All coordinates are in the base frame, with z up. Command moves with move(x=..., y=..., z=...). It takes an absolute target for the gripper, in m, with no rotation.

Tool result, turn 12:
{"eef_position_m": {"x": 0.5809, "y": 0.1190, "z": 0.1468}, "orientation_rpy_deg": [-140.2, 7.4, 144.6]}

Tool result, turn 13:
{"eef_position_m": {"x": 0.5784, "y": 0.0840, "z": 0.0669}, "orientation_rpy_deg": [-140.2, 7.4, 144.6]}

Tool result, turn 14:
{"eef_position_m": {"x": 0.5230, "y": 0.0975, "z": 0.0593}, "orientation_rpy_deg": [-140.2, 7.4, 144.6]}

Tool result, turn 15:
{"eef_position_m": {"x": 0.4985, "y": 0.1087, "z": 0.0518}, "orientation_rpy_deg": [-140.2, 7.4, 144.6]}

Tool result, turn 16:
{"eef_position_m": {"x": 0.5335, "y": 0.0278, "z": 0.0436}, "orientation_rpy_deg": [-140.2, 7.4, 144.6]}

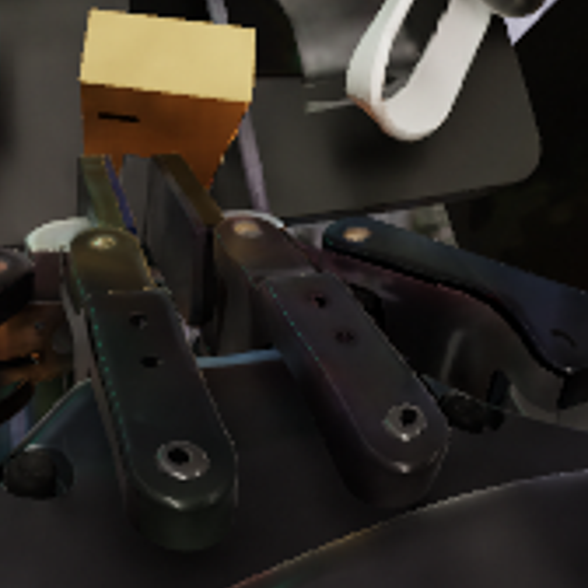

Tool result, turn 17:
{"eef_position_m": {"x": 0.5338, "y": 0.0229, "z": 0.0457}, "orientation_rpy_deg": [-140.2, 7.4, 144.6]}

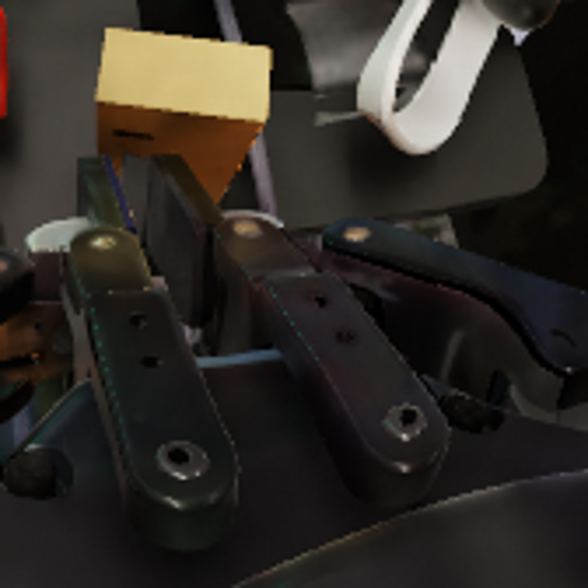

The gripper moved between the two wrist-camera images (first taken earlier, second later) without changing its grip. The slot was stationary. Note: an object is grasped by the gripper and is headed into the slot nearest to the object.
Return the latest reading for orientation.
[-140.2, 7.4, 144.6]

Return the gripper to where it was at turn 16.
move(x=0.5335, y=0.0278, z=0.0436)

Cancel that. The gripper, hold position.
move(x=0.5338, y=0.0229, z=0.0457)
